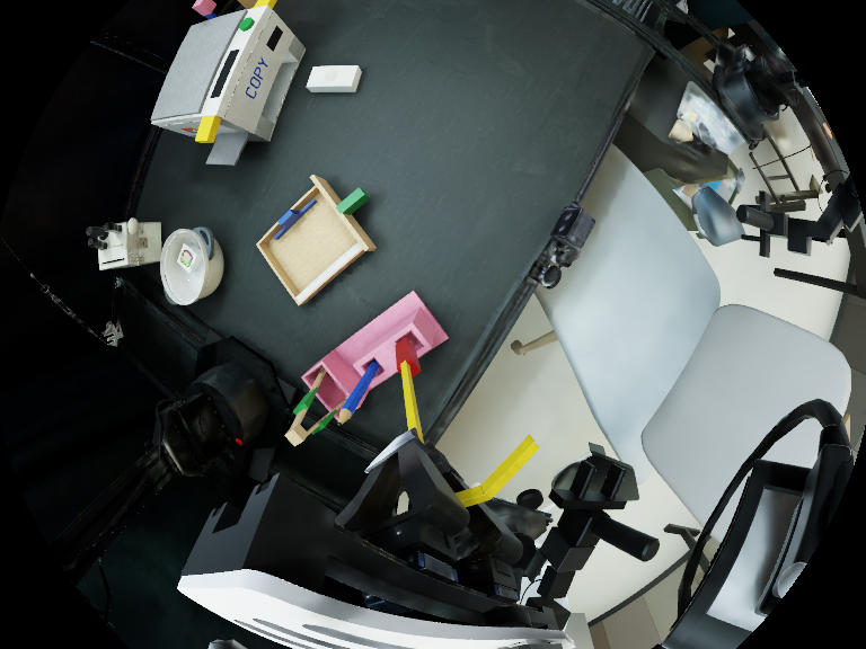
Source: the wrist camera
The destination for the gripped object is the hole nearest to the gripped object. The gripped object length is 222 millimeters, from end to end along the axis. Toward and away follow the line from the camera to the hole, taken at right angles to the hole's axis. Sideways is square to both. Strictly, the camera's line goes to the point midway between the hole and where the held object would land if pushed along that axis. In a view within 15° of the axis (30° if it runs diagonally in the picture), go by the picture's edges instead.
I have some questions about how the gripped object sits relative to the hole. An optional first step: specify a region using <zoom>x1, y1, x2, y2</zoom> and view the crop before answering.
<zoom>350, 290, 470, 410</zoom>
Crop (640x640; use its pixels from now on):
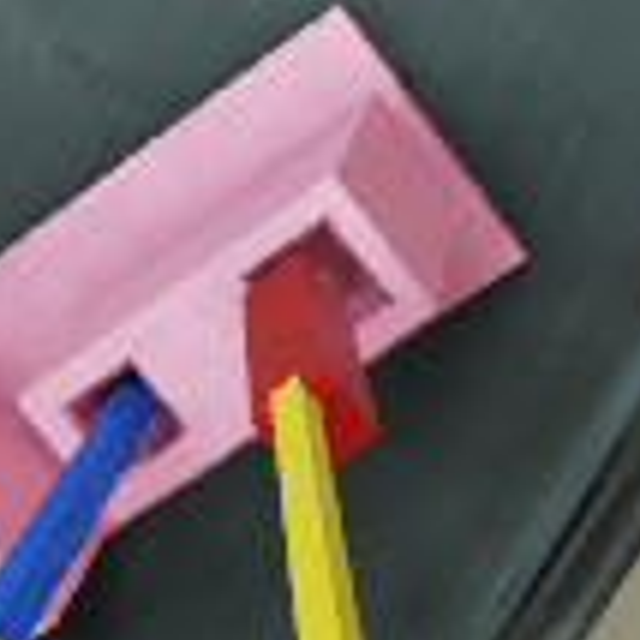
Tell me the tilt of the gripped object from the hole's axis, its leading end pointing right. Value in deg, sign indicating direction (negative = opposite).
-11
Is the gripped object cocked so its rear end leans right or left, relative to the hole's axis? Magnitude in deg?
right, 11 degrees
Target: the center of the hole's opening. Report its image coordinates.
[316, 291]
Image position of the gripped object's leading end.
[294, 300]
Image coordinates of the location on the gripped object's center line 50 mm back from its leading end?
[311, 403]
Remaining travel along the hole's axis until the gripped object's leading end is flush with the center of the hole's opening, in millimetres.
Can't tell exactly from this far: probably 0 to 13 mm. A closer look would settle it.
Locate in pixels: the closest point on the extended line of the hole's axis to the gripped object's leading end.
[313, 298]
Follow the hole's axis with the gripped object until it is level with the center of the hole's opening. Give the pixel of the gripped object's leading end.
[297, 292]
